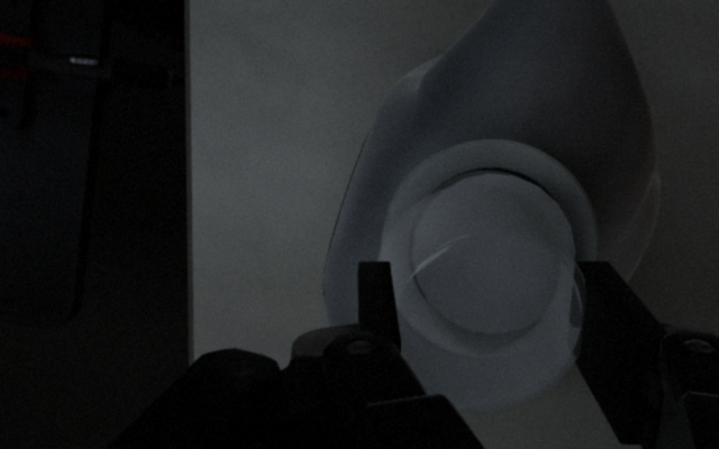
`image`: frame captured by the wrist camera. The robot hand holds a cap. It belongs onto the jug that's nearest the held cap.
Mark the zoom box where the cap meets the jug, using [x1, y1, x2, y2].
[300, 90, 640, 430]
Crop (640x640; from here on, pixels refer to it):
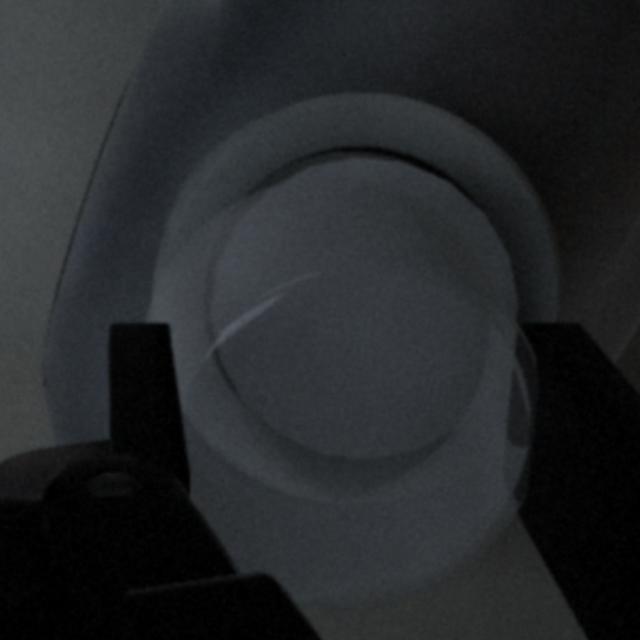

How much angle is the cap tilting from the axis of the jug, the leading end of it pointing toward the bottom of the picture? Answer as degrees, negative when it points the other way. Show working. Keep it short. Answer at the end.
Leading end at (318, 348)
20 mm back along its center line: (344, 419)
If it were straight, that would be at (327, 372)
The difference has a component of 48.4 px toward the bottom of the picture
At about 8.69 px/mm, that's 48.4 / 8.69 = 5.6 mm
Its tail end leans asin(5.6 / 20) = 16° that way, so its leading end points toward the top of the picture
=> -16

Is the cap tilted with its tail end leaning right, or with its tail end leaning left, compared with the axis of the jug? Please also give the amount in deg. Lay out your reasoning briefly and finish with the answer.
Leading end at (318, 348)
20 mm back along its center line: (344, 419)
If it were straight, that would be at (327, 372)
The difference has a component of 18.6 px right
At about 8.85 px/mm, that's 18.6 / 8.85 = 2.1 mm
Its tail end leans asin(2.1 / 20) = 6° that way, so its leading end points left
=> 6° right

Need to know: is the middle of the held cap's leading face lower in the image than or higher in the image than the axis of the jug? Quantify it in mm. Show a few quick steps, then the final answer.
Leading end at (318, 348), jug at (363, 309)
Gap along the axis ≈ 7.9 mm
Pushed straight on, it lands at (316, 340)
Its miss has a component of 32.1 px toward the bottom of the picture
Scale that way ≈ 7.53 px/mm
Offset = 32.1 / 7.53 = 4.3 mm
=> 4.3 mm lower
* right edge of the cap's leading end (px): (499, 343)
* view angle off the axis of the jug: 7°
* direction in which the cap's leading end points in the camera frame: [-0.02, -0.34, 0.94]
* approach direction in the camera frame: [0.09, -0.07, 0.99]
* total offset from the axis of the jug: 7.5 mm
